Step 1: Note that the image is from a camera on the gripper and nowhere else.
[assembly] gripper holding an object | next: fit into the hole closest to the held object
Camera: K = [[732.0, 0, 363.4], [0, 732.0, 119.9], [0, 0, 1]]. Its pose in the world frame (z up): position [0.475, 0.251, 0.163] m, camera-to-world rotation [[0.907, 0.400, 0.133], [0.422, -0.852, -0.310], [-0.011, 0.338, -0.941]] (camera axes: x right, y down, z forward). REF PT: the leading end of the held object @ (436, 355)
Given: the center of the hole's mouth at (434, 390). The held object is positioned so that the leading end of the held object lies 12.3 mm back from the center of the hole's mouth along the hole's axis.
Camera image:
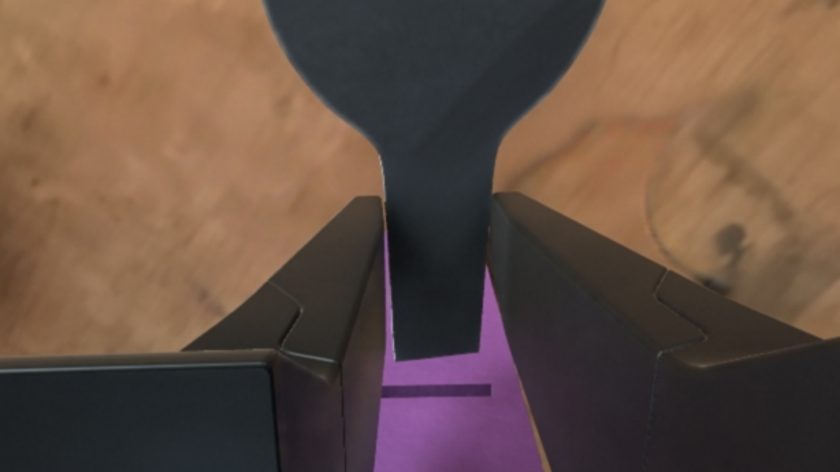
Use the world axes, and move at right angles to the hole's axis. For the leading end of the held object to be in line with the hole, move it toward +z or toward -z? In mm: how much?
6 mm -z
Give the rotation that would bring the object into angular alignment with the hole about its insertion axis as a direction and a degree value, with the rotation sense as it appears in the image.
clockwise 8 deg
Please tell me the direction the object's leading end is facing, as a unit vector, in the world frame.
[0.44, -0.90, -0.01]
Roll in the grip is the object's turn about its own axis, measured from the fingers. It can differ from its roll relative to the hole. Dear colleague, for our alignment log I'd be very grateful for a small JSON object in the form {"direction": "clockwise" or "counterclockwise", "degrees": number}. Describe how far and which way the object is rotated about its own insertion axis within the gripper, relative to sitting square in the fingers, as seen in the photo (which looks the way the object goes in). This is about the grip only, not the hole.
{"direction": "counterclockwise", "degrees": 7}
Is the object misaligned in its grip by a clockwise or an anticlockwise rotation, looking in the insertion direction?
Anticlockwise
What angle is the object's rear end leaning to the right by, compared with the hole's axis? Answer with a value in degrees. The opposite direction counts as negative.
0
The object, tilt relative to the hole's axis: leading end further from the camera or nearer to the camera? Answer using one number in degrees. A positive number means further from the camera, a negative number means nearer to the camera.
0
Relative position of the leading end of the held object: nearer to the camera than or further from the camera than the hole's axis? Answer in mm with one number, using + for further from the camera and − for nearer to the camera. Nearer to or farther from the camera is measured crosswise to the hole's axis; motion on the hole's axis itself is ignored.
-6
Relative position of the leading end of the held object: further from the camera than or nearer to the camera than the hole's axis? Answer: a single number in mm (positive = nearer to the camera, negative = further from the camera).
6
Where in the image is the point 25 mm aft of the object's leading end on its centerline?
(438, 216)
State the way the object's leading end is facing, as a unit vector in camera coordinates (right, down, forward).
[0.03, 0.94, 0.34]
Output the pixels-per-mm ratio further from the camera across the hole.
3.9
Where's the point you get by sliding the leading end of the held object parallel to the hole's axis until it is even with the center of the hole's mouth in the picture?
(436, 416)
